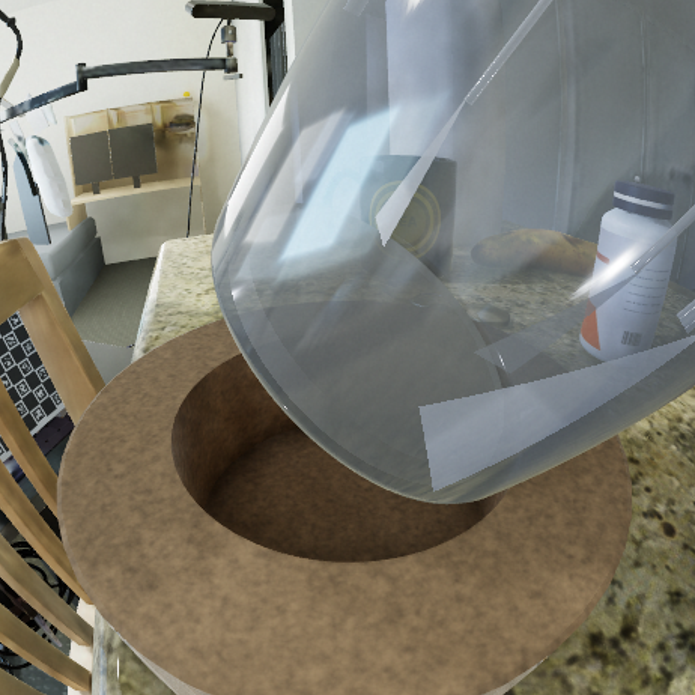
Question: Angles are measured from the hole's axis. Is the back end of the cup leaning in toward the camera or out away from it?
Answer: toward

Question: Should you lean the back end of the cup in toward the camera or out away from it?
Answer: away

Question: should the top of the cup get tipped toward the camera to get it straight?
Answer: no

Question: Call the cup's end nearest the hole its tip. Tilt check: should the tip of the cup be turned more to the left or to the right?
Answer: right

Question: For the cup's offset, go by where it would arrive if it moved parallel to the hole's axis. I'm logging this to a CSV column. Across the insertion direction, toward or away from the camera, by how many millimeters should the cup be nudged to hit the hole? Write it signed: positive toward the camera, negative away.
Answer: -6

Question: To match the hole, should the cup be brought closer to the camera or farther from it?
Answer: Farther

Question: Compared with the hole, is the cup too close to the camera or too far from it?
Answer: Too close

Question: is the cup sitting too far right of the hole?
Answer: yes

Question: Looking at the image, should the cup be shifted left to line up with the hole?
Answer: Yes
